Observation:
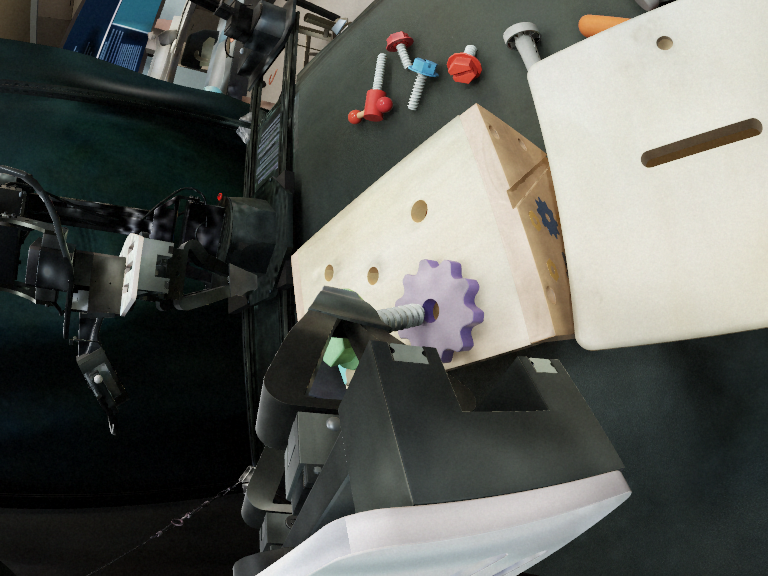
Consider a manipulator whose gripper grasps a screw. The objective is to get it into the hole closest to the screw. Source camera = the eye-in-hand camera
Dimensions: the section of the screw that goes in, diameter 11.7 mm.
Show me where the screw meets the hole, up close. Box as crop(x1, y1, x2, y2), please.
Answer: crop(360, 250, 470, 360)
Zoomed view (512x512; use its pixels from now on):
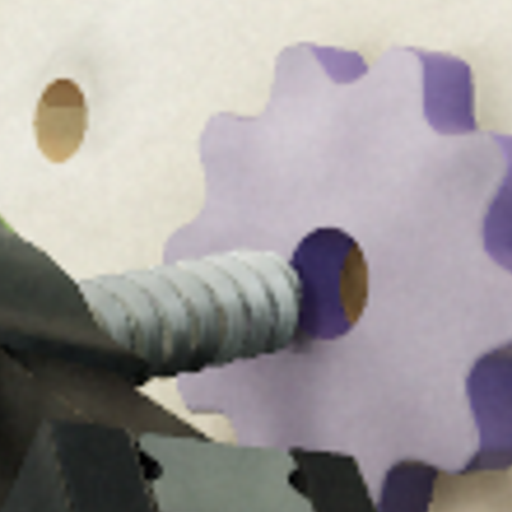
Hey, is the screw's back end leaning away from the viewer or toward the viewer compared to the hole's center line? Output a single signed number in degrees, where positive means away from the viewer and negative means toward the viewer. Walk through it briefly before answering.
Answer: If it were straight, the screw would be seen about 45° from end-on
It's seen about 42° from end-on
Its back end leans 45 - 42 = 3° toward the viewer, so its leading end points away from the viewer
So: -3
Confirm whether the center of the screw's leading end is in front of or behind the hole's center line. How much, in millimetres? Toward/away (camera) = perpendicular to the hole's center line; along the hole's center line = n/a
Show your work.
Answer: Leading end at (269, 300), hole at (325, 283)
Gap along the axis ≈ 1.3 mm
Pushed straight in, it lands at (277, 300)
Its miss has a component of 48.0 px away from the viewer
Scale that way ≈ 6.7 px/mm
Offset = 48.0 / 6.7 = 7.2 mm
So: behind, 7.2 mm
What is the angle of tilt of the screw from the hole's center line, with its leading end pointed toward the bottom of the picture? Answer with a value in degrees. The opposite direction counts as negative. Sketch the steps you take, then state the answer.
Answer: Leading end at (269, 300)
20 mm back along its center line: (138, 328)
If it were straight, that would be at (130, 296)
The difference has a component of 31.5 px toward the bottom of the picture
At about 9.86 px/mm, that's 31.5 / 9.86 = 3.2 mm
Its back end leans asin(3.2 / 20) = 9° that way, so its leading end points toward the top of the picture
So: -9
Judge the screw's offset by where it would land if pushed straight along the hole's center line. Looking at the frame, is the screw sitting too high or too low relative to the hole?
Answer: Too low
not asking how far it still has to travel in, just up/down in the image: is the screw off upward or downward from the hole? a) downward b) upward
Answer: a
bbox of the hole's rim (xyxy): [285, 227, 368, 339]
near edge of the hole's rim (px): (368, 284)
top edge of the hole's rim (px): (327, 226)
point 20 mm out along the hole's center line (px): (188, 278)
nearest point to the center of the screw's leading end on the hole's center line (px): (317, 283)
